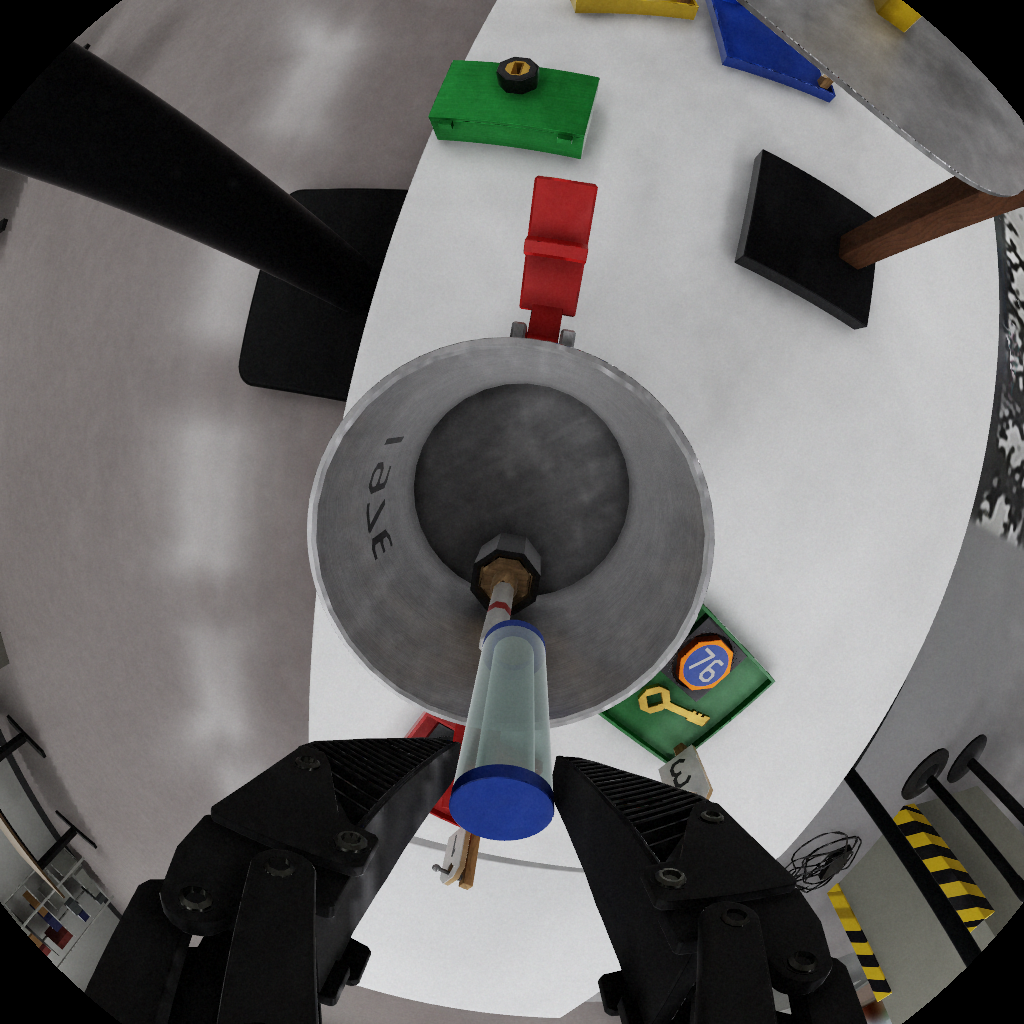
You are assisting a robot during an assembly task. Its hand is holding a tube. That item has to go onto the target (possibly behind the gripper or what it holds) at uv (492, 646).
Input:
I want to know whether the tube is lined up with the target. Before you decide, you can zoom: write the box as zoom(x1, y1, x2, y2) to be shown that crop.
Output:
zoom(430, 580, 570, 720)
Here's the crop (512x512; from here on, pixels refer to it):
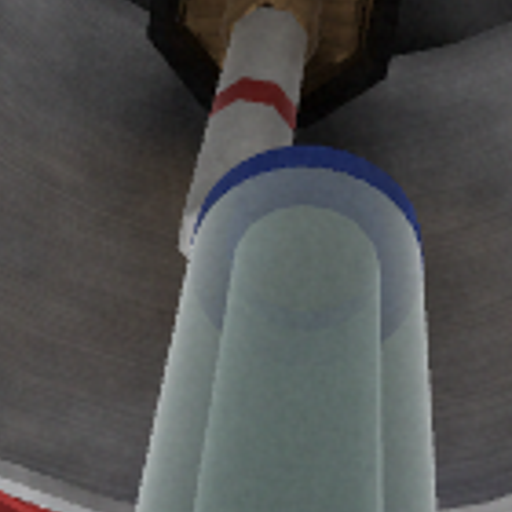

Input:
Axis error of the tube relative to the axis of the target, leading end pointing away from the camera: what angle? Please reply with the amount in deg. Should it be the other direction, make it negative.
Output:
1

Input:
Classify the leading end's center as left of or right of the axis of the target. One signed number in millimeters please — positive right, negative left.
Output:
9.8

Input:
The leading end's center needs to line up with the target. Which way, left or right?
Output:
left

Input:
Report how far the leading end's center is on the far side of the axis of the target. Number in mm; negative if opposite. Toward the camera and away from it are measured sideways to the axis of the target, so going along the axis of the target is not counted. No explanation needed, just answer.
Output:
-2.0

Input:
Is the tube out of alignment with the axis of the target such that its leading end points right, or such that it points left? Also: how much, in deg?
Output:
1° left

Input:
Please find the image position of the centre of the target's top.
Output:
(227,242)

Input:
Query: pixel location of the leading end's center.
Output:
(307,246)

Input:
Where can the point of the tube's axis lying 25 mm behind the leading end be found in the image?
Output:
(299,353)

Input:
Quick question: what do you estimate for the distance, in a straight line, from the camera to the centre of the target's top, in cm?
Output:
20.4 cm

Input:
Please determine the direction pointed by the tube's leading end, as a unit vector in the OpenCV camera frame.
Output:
[0.04, -0.19, 0.98]

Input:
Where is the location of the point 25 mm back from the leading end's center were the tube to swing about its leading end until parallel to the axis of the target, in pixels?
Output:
(294,355)

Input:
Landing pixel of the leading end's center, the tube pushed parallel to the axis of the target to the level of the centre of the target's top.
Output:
(308,241)
